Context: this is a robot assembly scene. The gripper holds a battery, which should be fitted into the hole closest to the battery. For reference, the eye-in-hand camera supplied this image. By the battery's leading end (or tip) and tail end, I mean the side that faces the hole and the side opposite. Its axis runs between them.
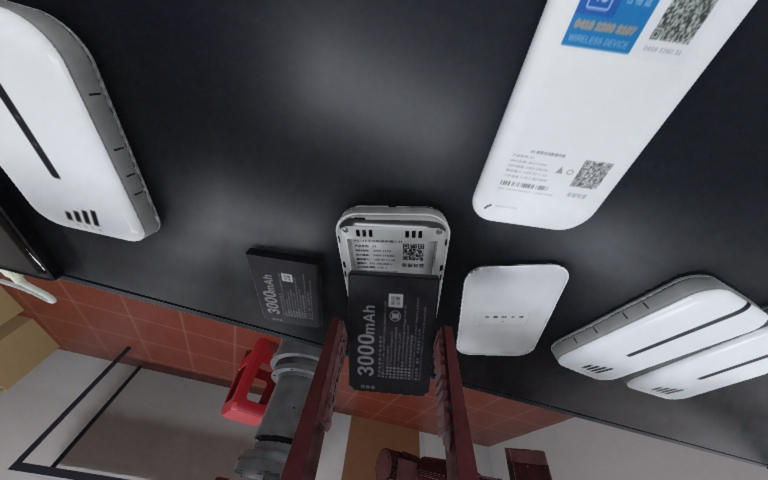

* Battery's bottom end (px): [391, 332]
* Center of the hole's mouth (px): [392, 287]
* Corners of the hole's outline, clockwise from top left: [346, 238], [438, 240], [427, 325], [359, 321]
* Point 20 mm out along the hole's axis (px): [390, 314]
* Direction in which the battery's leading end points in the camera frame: [0.07, -0.24, 0.97]
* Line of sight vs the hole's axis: 49 degrees
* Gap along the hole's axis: 24.0 mm
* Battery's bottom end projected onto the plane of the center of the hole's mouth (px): [393, 299]
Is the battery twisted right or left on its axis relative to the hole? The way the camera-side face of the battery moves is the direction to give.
Right
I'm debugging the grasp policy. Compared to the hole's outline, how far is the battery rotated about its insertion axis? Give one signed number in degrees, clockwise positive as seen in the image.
2°
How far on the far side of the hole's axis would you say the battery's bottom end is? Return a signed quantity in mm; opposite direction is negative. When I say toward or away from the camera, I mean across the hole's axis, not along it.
11.1
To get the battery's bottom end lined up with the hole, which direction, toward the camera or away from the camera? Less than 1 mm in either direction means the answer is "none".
Toward
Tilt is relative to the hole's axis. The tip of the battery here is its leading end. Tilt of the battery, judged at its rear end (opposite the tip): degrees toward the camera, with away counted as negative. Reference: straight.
23°
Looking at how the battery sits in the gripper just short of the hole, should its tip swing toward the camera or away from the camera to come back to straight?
Its tip should swing 23° toward the camera.
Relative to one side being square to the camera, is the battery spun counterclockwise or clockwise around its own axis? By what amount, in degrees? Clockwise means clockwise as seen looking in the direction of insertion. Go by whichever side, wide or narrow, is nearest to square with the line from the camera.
1 degree counterclockwise
